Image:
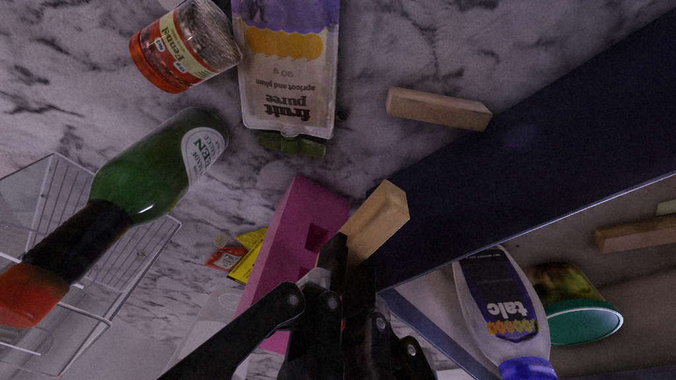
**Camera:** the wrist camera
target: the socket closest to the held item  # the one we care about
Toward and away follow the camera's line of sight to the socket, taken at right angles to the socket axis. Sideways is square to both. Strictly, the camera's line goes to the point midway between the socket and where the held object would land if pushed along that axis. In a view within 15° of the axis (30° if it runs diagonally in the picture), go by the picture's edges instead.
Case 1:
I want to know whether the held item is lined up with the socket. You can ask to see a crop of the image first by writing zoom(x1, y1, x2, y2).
zoom(250, 180, 440, 370)
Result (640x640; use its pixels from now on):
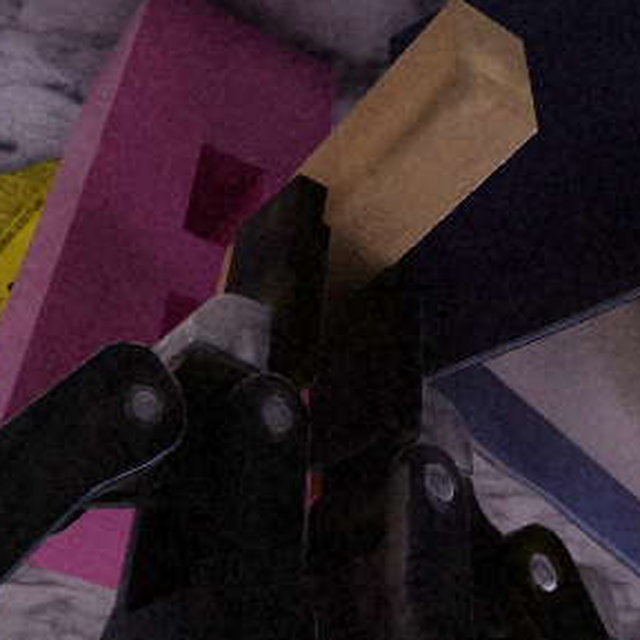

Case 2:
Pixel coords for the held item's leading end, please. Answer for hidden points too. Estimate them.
(245, 311)

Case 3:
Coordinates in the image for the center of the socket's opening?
(197, 364)

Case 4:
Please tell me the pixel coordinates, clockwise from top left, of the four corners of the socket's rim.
(169, 289), (244, 320), (227, 447), (141, 415)

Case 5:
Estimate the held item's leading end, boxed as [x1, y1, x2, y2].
[200, 248, 285, 382]

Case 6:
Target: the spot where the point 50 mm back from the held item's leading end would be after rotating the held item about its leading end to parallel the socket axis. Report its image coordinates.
(389, 166)

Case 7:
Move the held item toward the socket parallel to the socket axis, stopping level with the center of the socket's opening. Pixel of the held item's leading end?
(196, 361)

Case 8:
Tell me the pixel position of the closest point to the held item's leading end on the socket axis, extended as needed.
(247, 314)

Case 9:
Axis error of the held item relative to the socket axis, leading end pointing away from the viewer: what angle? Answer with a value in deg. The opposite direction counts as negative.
-4

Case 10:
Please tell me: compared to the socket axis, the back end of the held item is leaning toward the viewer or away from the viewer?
away

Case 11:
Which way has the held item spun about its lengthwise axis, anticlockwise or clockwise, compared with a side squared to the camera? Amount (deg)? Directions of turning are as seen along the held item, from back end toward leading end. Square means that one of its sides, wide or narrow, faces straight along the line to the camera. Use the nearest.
anticlockwise, 25°

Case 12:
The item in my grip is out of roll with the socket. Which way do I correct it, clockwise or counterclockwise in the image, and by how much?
Counterclockwise, by 6°.

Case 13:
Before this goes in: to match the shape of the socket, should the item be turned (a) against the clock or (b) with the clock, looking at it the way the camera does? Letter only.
a

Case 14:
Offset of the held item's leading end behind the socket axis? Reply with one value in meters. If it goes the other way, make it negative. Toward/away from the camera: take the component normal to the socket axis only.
+0.0003
